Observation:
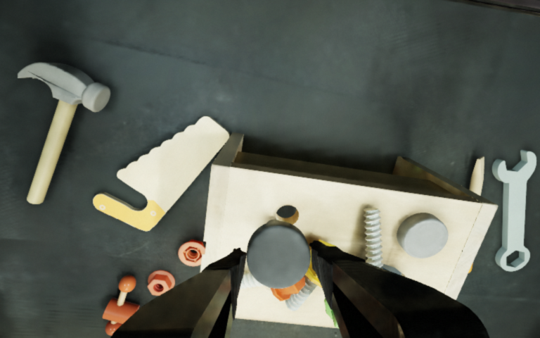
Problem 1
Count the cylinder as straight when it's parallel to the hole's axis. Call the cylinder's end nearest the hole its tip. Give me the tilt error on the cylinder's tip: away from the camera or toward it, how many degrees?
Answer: Away from the camera, 15°

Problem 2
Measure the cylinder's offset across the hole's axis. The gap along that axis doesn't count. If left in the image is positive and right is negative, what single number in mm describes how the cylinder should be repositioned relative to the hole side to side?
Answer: -10.6 mm

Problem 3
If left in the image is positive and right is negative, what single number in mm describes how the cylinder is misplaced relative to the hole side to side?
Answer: +10.6 mm

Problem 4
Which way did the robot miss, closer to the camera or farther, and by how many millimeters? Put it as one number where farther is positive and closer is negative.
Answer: +6.3 mm
